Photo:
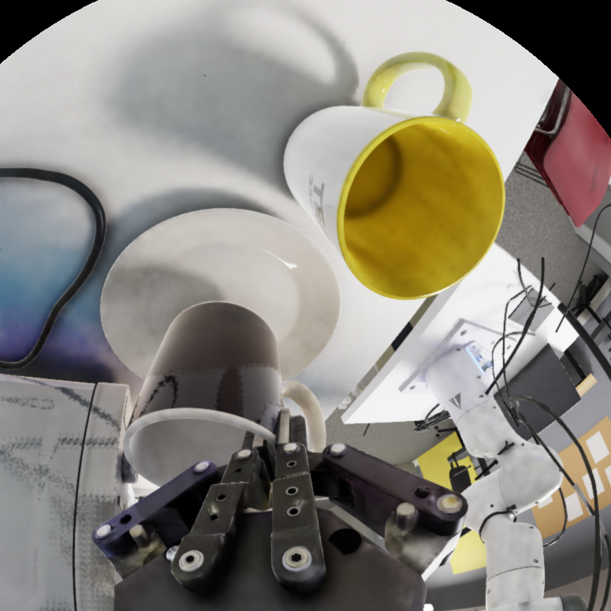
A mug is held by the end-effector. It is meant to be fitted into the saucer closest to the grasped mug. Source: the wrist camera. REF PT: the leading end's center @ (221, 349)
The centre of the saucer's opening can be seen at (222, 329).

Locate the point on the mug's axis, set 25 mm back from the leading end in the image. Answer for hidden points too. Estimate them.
(217, 371)
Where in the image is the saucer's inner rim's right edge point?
(335, 324)
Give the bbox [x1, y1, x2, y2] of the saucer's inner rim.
[103, 212, 338, 397]
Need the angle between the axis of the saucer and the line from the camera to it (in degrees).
42
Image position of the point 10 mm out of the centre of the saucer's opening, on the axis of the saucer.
(222, 338)
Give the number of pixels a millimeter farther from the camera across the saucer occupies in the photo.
1.0
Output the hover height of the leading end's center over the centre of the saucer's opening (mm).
12
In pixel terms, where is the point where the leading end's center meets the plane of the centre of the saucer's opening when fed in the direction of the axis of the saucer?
(220, 338)
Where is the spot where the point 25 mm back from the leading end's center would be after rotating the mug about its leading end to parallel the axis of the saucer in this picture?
(222, 375)
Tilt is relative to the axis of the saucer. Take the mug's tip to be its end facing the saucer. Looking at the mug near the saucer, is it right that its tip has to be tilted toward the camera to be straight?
Yes
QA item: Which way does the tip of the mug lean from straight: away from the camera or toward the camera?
The tip leans 10° away from the camera.
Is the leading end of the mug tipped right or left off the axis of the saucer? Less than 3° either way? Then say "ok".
Right
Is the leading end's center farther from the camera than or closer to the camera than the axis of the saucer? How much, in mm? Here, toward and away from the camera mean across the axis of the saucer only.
10 mm farther
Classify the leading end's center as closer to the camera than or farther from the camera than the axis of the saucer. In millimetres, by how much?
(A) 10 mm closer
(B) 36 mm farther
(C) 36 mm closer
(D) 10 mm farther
D
